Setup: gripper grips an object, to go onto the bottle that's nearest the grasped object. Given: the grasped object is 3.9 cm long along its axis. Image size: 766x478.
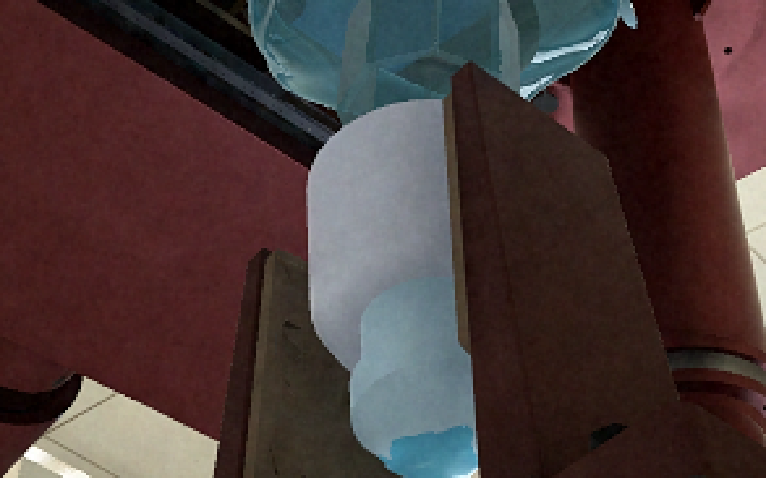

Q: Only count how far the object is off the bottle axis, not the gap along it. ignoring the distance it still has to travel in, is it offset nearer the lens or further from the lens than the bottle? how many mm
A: further from the lens, 1.6 mm
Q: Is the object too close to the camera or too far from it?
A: Too far
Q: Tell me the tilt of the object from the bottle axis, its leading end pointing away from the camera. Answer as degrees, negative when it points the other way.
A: +2
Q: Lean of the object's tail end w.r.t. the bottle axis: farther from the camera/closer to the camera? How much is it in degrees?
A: closer, 2°
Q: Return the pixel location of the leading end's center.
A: x=424, y=187
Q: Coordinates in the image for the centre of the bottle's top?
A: x=428, y=117
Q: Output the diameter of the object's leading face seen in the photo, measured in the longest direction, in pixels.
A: 233 px
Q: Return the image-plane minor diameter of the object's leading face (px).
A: 165 px
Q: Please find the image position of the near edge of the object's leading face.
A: x=428, y=99
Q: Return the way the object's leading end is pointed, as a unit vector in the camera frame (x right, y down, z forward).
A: [-0.07, -0.63, 0.78]
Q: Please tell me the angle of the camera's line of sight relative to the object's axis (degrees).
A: 45°
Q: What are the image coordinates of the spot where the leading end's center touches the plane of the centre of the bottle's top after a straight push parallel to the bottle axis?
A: x=427, y=126
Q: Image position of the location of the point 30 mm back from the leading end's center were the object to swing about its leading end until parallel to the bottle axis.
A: x=413, y=378
